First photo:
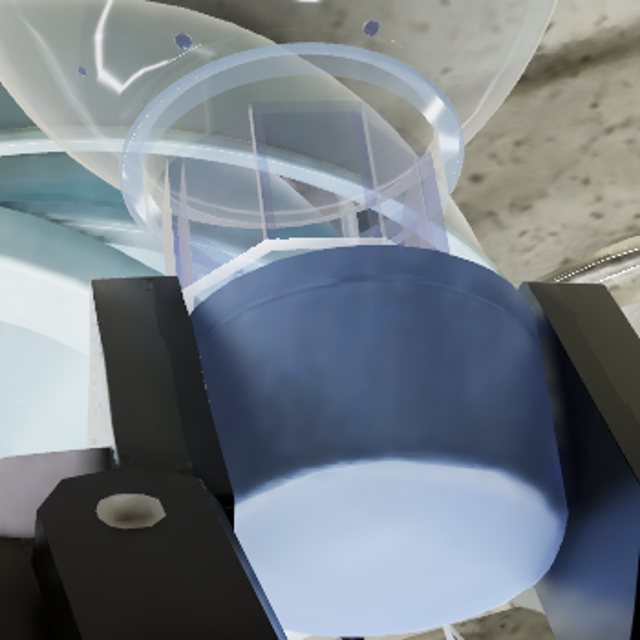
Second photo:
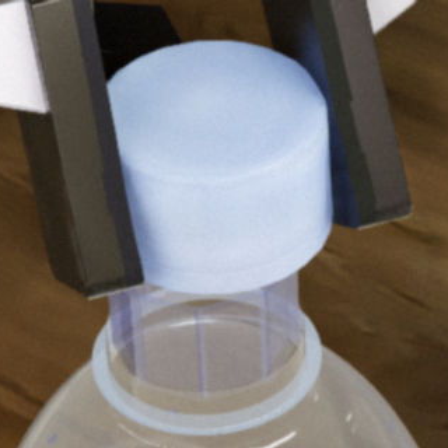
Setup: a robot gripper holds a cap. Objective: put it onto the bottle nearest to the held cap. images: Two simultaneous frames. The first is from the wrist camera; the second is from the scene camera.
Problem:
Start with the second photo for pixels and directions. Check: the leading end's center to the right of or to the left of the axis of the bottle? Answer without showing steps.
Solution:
right
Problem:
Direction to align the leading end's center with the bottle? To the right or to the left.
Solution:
left
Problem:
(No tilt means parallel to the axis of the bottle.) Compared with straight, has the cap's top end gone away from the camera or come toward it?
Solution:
Toward
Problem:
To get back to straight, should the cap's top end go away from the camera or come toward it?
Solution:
Away
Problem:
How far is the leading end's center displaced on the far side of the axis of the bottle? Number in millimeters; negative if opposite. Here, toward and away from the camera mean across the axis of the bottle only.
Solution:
2.1
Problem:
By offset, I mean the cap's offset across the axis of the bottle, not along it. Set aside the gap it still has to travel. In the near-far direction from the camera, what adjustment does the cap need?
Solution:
Move it nearer the camera.
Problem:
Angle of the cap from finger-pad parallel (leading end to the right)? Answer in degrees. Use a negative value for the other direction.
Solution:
0.6
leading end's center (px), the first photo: (353, 353)
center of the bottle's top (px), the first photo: (312, 324)
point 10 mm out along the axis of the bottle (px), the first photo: (325, 424)
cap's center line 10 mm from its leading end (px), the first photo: (365, 458)
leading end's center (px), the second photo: (216, 219)
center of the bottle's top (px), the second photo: (201, 253)
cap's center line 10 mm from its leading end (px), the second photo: (213, 158)
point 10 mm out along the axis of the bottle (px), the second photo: (197, 192)
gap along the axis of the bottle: 3.9 mm
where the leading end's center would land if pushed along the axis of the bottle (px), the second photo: (218, 242)
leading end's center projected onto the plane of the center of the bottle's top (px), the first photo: (347, 315)
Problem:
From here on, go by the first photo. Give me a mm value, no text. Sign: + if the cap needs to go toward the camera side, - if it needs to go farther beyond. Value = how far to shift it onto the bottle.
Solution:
-0.7
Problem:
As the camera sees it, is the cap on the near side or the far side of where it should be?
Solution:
the near side
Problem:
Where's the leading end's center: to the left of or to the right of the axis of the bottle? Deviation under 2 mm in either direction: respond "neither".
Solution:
right
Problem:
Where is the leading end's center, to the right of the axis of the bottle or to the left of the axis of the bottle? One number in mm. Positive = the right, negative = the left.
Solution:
3.0
